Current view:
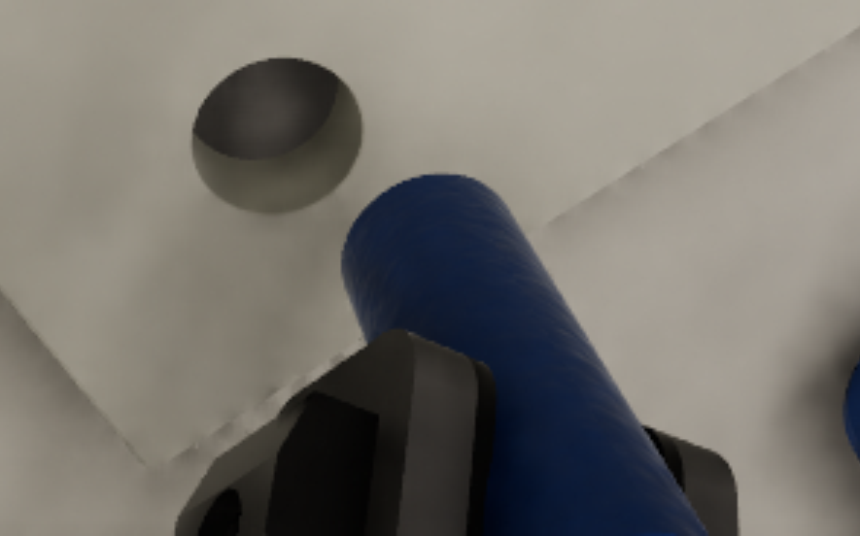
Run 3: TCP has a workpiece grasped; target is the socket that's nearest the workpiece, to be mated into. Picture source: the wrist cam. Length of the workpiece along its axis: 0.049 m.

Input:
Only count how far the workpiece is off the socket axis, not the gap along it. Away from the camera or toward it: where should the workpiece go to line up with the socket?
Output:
Toward it
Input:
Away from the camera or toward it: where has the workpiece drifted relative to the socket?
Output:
Away from it
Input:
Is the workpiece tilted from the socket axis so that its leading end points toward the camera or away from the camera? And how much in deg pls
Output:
toward, 1°
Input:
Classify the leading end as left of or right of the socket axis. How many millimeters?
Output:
right, 8.6 mm
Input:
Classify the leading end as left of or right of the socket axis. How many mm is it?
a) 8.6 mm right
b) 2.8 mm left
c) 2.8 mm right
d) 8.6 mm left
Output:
a
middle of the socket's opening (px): (278, 138)
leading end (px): (428, 251)
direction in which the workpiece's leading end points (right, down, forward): [-0.26, -0.34, 0.91]
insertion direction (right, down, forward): [-0.25, -0.33, 0.91]
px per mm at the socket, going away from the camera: 9.0
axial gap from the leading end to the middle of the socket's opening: 24.0 mm
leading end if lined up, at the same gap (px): (322, 257)
